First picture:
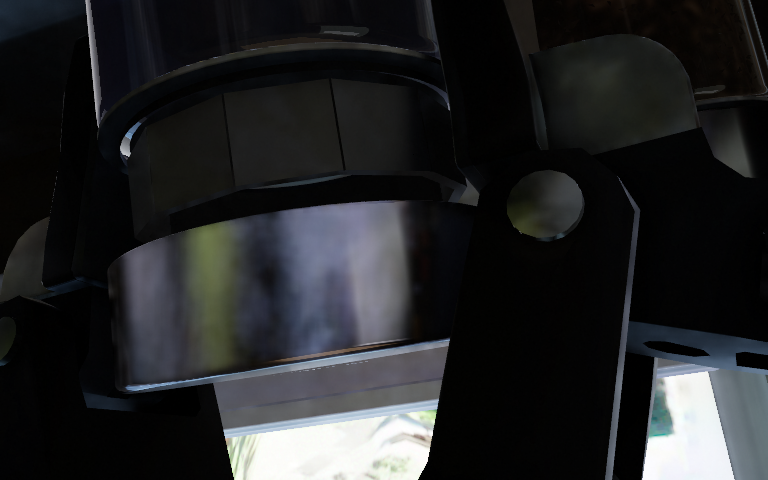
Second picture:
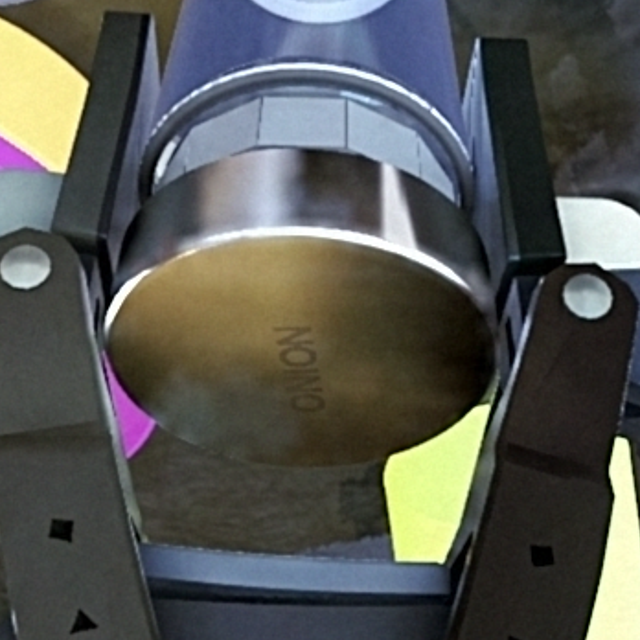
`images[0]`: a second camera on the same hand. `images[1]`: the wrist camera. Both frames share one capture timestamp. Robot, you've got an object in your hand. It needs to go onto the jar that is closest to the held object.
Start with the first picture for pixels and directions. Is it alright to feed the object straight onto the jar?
Yes. It's lined up and straight, so guide it straight on.
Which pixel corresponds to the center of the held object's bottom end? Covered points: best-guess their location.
(311, 254)
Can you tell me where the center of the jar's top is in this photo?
(307, 221)
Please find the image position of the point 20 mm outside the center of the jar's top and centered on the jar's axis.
(333, 395)
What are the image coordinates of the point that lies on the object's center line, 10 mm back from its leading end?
(322, 341)
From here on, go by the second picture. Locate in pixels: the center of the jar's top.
(303, 261)
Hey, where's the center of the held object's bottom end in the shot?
(303, 285)
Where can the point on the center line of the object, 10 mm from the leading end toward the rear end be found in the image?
(301, 351)
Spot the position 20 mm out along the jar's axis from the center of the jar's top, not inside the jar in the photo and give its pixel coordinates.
(298, 393)
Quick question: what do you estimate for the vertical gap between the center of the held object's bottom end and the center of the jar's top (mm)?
3.9
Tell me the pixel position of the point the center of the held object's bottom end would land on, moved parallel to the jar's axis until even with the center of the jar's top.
(304, 261)
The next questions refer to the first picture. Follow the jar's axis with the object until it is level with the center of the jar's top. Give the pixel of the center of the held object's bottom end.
(306, 222)
